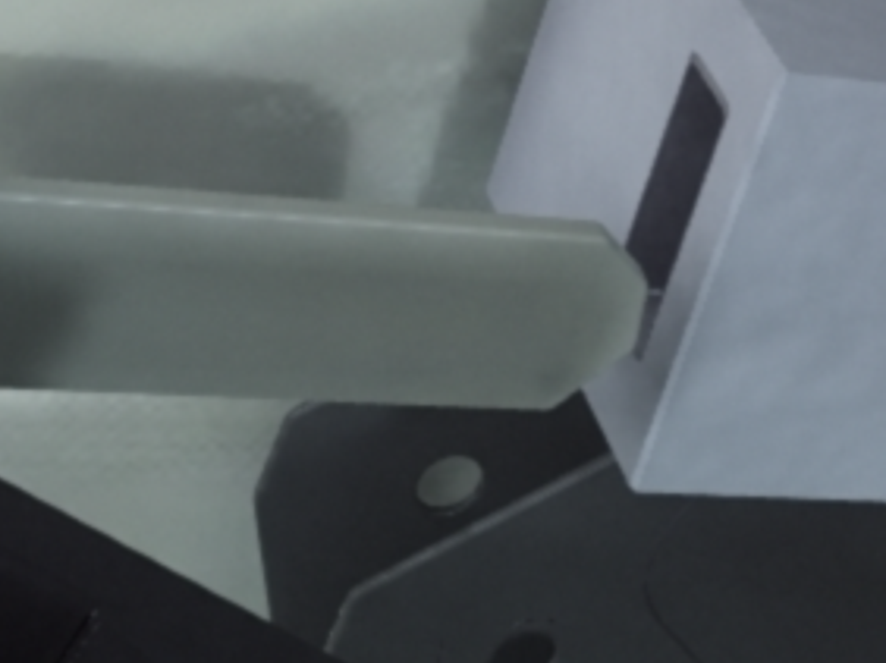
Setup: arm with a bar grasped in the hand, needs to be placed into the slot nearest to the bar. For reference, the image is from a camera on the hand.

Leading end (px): (640, 317)
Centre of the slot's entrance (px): (666, 206)
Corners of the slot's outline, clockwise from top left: (691, 58), (726, 114), (641, 354), (609, 293)
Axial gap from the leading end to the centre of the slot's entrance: 5.7 mm
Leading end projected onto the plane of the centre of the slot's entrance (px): (714, 322)
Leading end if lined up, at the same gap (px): (594, 200)
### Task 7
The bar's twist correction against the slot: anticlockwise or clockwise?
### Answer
The twist correction is anticlockwise.
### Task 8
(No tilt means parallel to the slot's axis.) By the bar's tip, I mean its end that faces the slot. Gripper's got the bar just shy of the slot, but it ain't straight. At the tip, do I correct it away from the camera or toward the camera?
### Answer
Toward
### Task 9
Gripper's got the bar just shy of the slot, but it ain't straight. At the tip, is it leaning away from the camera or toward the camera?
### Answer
Away
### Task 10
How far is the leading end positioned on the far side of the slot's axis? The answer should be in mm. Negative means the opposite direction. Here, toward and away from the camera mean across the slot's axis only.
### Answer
-9.7
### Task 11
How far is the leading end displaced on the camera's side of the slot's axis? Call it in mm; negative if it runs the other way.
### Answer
9.7
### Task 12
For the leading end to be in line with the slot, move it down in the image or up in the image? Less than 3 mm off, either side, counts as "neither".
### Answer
Up
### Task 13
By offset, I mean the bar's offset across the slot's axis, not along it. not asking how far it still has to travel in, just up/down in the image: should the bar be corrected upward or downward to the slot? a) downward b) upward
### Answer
b
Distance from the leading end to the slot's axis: 12.5 mm
